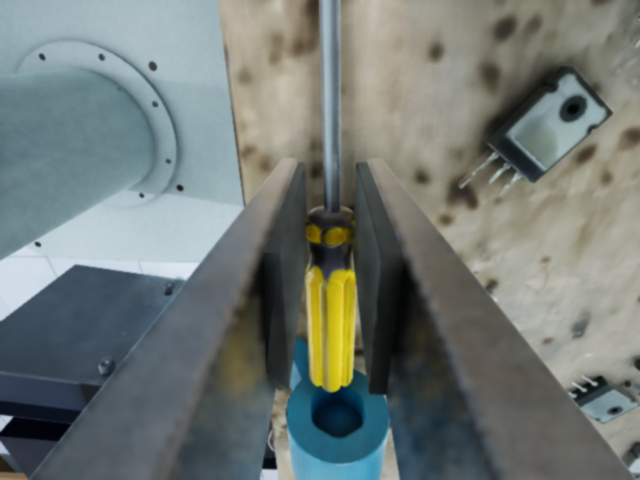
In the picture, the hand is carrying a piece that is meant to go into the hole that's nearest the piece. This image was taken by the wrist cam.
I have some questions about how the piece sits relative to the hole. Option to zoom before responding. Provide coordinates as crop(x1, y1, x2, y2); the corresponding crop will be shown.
crop(190, 190, 480, 480)
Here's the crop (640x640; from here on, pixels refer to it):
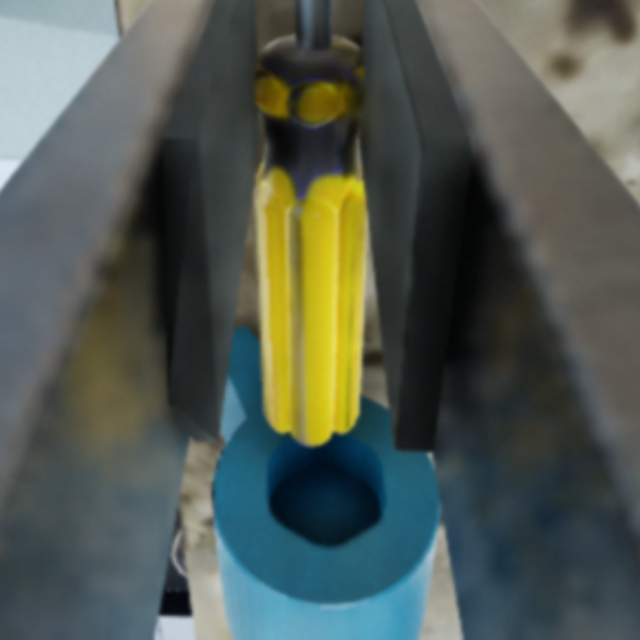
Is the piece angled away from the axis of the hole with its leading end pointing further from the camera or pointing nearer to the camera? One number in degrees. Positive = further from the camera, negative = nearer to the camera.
-3
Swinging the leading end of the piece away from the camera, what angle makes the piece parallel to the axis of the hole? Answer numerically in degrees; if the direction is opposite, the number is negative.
3
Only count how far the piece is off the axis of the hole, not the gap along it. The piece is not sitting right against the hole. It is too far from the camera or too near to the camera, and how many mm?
Too far from the camera, by 10.9 mm.
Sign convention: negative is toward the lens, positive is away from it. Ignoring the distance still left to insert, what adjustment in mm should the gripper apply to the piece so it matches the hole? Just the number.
-10.9
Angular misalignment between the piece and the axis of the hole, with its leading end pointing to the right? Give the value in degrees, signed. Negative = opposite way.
0
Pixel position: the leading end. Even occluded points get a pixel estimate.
(311, 410)
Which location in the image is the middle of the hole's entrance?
(325, 482)
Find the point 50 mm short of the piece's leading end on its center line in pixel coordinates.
(310, 165)
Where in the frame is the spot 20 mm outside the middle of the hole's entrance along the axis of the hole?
(326, 401)
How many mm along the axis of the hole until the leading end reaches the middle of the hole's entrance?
3.6 mm
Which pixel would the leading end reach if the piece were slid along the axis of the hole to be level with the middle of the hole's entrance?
(311, 423)
